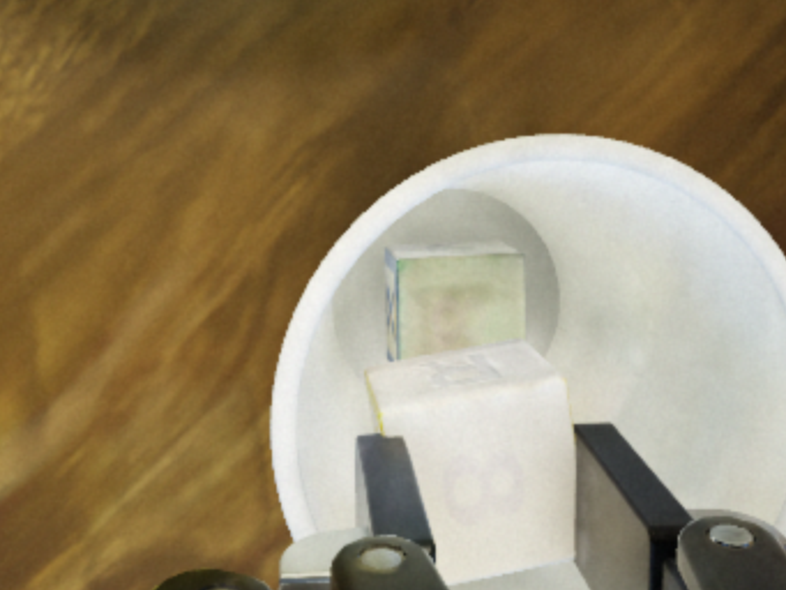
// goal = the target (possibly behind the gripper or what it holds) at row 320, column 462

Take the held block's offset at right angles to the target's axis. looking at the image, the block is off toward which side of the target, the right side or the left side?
the left side
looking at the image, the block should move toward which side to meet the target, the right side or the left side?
the right side
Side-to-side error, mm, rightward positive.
-10.5 mm
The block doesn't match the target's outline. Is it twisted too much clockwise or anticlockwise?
anticlockwise
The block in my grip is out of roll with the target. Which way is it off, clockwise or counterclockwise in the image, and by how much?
Counterclockwise, by 8°.
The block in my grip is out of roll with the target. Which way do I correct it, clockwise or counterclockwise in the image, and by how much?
Clockwise, by 8°.
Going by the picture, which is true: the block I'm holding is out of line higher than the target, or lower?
lower
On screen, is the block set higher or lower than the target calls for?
lower
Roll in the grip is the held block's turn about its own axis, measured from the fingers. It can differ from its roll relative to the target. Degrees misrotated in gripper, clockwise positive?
-8°
